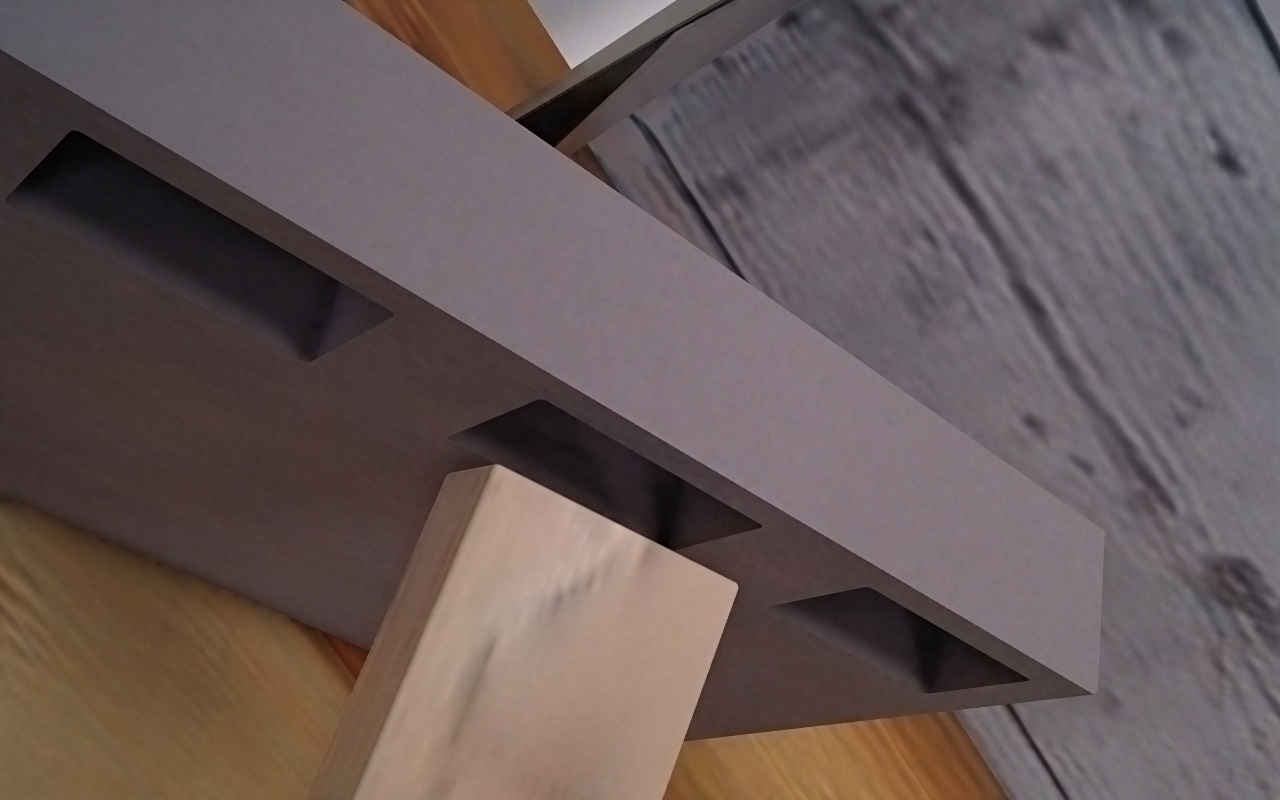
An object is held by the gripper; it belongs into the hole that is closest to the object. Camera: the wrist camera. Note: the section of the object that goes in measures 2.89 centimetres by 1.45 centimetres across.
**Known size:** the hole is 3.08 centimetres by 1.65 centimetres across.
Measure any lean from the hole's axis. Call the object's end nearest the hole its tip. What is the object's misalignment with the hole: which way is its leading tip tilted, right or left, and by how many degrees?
Right, 9 degrees
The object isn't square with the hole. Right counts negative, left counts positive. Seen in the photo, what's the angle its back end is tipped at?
9°
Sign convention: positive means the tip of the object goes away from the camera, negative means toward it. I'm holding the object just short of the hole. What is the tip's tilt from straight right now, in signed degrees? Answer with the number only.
-11
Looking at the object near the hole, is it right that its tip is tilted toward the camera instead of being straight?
Yes
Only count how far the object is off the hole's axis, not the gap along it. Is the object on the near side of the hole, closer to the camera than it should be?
Yes
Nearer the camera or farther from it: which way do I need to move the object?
Farther from it.
